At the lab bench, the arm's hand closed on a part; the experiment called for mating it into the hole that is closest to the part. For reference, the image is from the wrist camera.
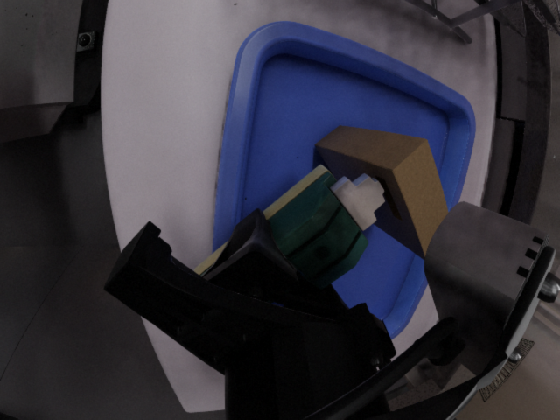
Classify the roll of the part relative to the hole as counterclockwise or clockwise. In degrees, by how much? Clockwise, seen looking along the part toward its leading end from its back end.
4 deg counterclockwise

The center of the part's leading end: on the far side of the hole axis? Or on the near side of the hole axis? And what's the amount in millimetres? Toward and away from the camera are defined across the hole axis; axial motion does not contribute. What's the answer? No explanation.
10 mm to the near side

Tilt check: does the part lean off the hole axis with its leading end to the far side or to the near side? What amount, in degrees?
10 deg to the near side

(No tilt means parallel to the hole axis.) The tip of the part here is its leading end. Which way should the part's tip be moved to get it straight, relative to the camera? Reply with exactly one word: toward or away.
away

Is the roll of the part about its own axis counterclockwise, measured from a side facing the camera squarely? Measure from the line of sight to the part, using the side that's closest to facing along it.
No

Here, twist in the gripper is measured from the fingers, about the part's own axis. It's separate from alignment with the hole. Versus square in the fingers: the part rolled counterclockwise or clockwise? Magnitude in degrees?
6 deg counterclockwise
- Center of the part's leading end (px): (378, 183)
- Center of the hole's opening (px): (389, 199)
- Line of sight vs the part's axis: 79 deg
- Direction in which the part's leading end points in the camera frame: [0.76, -0.62, -0.17]
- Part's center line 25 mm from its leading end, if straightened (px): (346, 211)
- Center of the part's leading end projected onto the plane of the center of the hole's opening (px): (382, 181)
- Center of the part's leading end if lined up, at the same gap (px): (386, 201)
